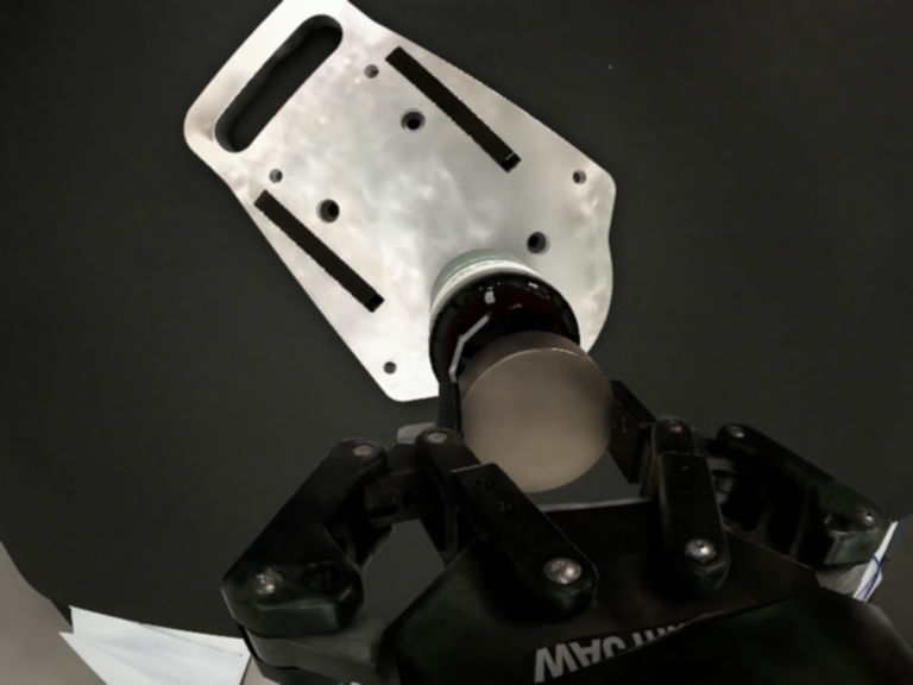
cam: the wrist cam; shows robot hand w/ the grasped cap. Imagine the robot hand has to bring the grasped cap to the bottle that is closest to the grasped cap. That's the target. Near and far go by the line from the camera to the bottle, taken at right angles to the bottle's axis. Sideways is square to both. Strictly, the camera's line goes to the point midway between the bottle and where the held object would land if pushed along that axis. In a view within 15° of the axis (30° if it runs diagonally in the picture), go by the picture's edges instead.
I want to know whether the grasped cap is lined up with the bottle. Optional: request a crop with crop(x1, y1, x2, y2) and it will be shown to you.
crop(380, 190, 690, 500)
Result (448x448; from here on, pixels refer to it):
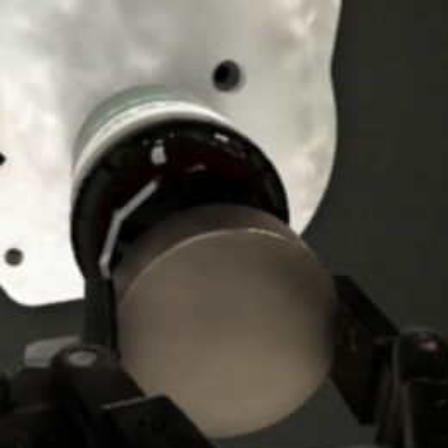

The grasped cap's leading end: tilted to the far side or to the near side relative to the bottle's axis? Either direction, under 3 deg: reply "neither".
neither

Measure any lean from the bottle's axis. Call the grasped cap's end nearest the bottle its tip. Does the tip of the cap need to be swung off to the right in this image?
No.

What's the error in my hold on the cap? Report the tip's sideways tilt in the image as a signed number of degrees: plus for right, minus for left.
2°

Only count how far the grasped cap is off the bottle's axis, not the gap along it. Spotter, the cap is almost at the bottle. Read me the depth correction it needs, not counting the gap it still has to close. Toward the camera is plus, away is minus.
+11 mm

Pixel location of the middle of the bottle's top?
(198, 264)

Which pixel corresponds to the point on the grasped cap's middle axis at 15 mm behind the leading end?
(226, 336)

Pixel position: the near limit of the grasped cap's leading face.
(173, 213)

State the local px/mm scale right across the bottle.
4.1

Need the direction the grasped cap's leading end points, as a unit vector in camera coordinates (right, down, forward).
[-0.02, -0.33, 0.94]

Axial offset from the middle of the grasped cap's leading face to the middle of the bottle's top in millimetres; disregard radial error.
3 mm

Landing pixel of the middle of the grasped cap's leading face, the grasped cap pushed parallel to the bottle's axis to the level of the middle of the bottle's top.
(213, 303)

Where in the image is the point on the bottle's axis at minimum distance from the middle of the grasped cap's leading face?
(200, 269)
